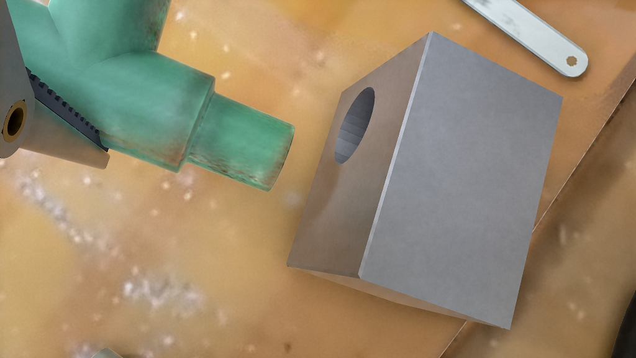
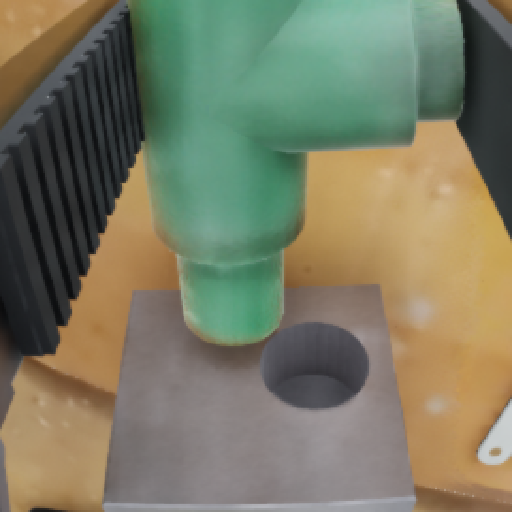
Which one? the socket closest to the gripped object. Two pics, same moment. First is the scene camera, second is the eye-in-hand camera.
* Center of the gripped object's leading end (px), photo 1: [281, 159]
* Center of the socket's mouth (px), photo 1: [353, 125]
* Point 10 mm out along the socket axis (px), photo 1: [322, 112]
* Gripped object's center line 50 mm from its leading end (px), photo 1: [98, 88]
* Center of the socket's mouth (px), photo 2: [314, 363]
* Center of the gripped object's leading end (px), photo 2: [233, 310]
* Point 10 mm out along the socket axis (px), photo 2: [315, 335]
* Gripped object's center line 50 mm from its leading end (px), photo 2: [219, 83]
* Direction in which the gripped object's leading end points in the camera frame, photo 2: [-0.01, 0.83, 0.56]
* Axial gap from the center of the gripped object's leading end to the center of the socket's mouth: 16 mm
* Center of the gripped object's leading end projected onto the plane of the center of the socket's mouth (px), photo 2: [238, 358]
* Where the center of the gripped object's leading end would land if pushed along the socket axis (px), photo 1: [334, 179]
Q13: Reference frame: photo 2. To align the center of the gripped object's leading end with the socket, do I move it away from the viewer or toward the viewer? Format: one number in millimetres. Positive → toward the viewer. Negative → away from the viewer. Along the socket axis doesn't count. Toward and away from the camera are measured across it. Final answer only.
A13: 2
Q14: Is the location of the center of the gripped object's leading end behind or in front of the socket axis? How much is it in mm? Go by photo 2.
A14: Behind, 2 mm
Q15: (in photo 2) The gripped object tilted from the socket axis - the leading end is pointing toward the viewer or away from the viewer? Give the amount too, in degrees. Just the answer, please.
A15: Toward, 4°
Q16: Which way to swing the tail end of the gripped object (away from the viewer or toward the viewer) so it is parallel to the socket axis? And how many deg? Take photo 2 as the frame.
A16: Toward, 4°
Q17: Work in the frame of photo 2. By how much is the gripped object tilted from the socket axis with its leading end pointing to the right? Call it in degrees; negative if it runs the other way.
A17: -1
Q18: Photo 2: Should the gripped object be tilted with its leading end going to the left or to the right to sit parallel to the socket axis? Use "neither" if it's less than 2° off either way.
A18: neither
